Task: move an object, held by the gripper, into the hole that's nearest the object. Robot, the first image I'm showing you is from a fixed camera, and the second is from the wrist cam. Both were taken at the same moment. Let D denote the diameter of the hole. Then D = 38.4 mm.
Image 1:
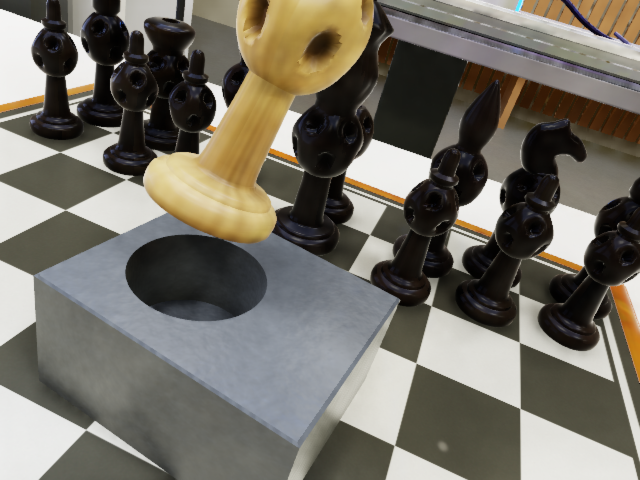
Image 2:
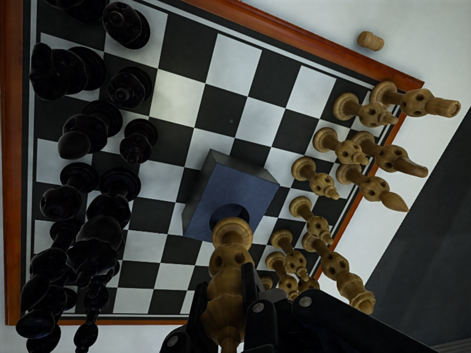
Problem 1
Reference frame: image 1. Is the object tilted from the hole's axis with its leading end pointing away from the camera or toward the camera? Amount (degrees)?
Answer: Toward, 11°

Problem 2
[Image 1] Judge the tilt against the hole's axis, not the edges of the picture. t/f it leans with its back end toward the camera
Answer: false

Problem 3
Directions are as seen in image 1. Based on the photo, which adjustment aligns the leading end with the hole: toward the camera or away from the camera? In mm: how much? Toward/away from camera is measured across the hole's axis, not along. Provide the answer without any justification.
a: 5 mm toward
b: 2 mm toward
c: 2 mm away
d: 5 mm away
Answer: b

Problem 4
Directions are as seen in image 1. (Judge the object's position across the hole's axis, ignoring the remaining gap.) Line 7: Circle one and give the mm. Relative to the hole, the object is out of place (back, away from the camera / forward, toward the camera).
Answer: Back, away from the camera, 2 mm

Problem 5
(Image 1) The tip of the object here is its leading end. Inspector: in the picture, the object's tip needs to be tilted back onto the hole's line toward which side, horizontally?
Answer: Right

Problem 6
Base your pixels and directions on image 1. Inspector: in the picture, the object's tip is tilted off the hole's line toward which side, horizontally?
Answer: Left

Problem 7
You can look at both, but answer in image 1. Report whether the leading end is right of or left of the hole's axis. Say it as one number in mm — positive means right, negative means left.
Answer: -1
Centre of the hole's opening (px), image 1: (199, 273)
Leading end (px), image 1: (207, 208)
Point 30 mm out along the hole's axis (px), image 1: (214, 178)
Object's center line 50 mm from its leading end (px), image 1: (296, 25)
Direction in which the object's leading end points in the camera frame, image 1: [-0.48, 0.83, 0.28]
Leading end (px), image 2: (232, 235)
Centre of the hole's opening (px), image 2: (229, 221)
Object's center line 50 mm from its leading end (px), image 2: (231, 266)
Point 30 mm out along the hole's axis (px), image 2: (237, 241)
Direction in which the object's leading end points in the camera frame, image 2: [0.00, -0.19, 0.98]
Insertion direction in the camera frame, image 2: [-0.22, -0.40, 0.89]
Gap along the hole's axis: 20 mm
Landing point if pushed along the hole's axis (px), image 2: (227, 222)
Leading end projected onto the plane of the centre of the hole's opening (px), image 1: (197, 268)

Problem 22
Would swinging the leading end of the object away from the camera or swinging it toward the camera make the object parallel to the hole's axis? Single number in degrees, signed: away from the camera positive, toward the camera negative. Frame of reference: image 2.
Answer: -17
